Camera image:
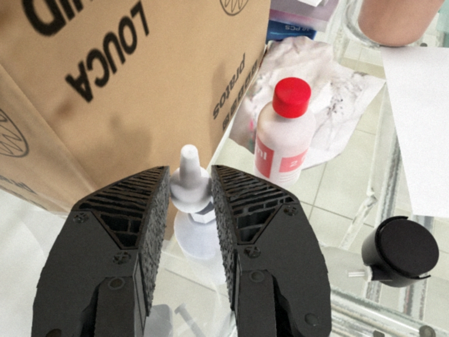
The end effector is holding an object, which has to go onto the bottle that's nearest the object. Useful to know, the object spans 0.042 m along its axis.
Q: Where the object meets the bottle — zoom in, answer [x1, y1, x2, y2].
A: [140, 100, 280, 240]
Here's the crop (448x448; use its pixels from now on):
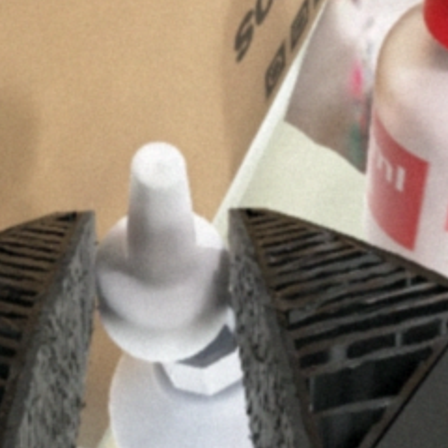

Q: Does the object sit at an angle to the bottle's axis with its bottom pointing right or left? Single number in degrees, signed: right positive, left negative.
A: -5.1

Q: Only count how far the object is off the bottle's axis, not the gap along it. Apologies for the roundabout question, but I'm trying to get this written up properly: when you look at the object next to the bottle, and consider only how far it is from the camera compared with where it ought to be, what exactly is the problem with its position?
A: It's too far from the camera

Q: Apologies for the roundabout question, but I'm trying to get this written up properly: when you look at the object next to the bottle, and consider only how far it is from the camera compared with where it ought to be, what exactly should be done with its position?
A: Move it closer to the camera

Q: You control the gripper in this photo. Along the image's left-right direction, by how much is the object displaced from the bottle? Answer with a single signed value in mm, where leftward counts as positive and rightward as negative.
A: +4.2 mm

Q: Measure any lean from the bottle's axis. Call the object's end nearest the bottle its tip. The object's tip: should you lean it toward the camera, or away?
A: toward
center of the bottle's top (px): (198, 323)
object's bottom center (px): (164, 302)
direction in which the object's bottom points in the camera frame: [-0.07, 0.45, 0.89]
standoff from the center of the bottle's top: 4.8 mm
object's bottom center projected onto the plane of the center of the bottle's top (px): (168, 315)
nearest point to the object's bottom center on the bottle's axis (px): (195, 310)
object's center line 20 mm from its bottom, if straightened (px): (145, 237)
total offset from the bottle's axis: 4.9 mm
